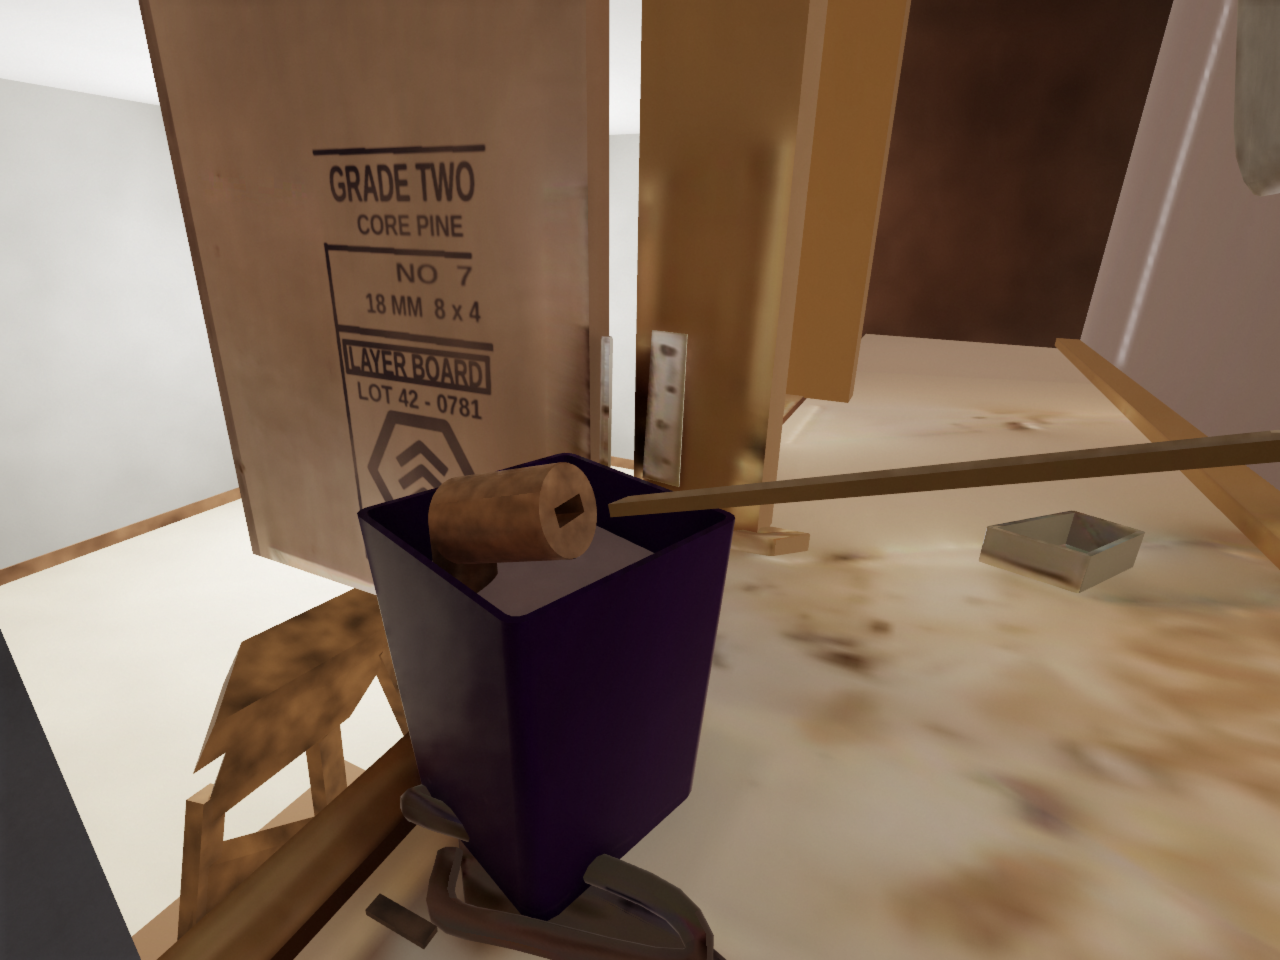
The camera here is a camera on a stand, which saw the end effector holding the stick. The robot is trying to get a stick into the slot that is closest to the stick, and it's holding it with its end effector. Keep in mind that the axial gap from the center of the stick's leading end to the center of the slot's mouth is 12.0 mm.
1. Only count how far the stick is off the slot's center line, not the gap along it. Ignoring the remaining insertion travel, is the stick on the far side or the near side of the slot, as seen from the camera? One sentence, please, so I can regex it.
It is on the far side.
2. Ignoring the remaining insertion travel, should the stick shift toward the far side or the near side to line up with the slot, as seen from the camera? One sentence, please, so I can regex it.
It should shift toward the near side.
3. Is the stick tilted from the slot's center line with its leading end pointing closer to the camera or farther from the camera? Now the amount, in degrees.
Farther, 1 deg
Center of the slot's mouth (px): [569, 510]
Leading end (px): [619, 506]
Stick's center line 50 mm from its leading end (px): [842, 485]
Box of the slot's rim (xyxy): [554, 493, 584, 528]
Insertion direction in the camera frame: [-0.86, 0.10, 0.50]
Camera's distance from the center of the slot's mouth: 14.7 cm
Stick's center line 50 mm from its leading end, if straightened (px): [843, 486]
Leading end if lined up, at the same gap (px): [612, 506]
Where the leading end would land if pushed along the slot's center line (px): [577, 510]
